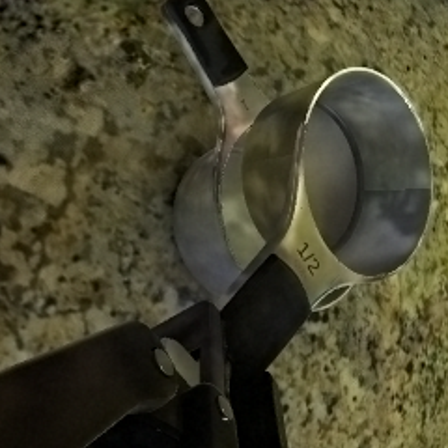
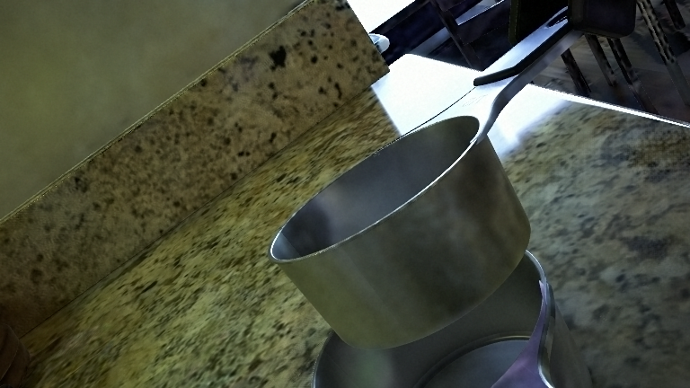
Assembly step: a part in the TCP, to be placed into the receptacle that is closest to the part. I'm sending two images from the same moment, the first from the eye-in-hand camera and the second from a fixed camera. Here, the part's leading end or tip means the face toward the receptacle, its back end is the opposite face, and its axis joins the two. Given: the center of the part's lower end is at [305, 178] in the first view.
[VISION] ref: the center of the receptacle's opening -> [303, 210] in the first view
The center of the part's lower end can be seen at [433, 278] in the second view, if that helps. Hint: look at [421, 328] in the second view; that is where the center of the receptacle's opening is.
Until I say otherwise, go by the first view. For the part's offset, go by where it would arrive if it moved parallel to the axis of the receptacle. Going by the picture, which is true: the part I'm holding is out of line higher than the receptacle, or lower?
higher
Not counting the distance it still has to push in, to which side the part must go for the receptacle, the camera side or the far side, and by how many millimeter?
To the far side, 14.2 mm.
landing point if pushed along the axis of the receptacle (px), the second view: [467, 327]
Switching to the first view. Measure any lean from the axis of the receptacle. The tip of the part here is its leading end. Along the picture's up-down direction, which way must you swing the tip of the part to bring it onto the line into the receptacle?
Downward
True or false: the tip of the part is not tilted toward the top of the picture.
False
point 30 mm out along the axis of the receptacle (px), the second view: [372, 262]
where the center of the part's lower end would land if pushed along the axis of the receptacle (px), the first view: [271, 188]
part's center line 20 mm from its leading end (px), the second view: [398, 224]
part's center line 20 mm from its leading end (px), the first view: [344, 175]
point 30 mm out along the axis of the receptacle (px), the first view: [354, 198]
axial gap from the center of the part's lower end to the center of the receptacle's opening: 21.0 mm
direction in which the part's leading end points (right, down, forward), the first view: [-0.47, -0.11, 0.88]
